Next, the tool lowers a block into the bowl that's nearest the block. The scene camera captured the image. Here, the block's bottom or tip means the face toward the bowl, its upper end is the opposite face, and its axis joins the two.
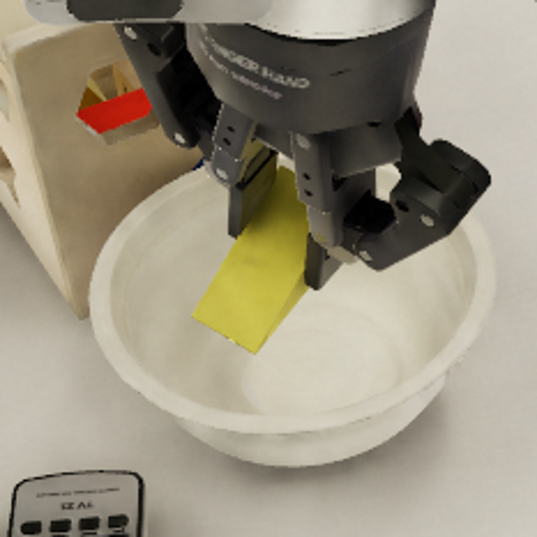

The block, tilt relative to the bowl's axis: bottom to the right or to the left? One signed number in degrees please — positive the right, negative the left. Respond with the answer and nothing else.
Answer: +3

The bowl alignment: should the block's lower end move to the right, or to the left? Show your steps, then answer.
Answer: Bottom at (272, 276), bowl at (294, 278)
Gap along the axis ≈ 11.4 mm
Pushed straight in, it lands at (275, 298)
Its miss has a component of 21.6 px to the left
Scale that way ≈ 2.65 px/mm
Offset = 21.6 / 2.65 = 8.2 mm
=> right

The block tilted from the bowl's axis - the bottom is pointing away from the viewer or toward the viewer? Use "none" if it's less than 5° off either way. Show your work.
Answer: If it were straight, the block would be seen about 46° from end-on
It's seen about 32° from end-on
Its upper end leans 46 - 32 = 14° toward the viewer, so its bottom points away from the viewer
=> away

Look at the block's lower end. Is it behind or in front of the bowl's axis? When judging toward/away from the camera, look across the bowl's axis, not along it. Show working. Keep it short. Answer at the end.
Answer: Bottom at (272, 276), bowl at (294, 278)
Gap along the axis ≈ 11.4 mm
Pushed straight in, it lands at (275, 298)
Its miss has a component of 17.3 px toward the viewer
Scale that way ≈ 1.84 px/mm
Offset = 17.3 / 1.84 = 9.4 mm
=> in front
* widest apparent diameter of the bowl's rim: 364 px
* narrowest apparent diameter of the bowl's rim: 252 px
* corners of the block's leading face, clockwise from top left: (288, 201), (351, 236), (255, 355), (191, 317)
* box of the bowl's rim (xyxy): [112, 159, 473, 414]
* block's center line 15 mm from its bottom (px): (266, 255)
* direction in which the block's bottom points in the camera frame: [0.03, 0.48, 0.88]
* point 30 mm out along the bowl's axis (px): (286, 220)
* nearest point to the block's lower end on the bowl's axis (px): (291, 256)
